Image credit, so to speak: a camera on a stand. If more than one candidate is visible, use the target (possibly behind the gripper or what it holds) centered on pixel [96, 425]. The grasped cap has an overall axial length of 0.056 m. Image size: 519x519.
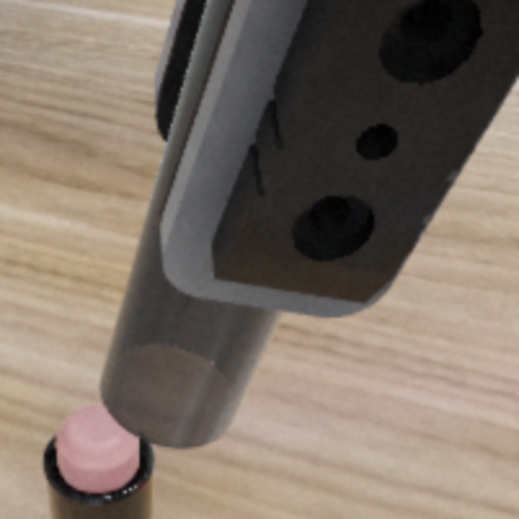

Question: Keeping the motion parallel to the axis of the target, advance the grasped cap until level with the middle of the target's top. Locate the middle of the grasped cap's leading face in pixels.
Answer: (168, 419)
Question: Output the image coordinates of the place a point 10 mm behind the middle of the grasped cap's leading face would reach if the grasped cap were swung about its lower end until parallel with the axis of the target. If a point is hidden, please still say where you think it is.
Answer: (170, 337)
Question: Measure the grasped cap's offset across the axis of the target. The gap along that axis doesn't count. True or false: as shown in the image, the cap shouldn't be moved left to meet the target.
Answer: False
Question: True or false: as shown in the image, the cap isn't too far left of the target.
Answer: True
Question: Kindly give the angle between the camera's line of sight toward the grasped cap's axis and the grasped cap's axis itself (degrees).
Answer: 45
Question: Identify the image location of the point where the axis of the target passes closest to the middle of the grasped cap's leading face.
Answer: (94, 399)
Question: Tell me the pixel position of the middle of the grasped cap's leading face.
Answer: (168, 393)
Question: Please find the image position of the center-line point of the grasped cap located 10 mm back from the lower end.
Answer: (189, 339)
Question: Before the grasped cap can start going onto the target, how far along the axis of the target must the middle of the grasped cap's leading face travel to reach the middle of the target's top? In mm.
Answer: 5 mm
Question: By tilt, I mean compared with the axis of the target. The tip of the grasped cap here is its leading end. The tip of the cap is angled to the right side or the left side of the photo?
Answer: It is angled to the left side.
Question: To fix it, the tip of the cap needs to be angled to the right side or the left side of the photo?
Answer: It needs to be angled to the right side.
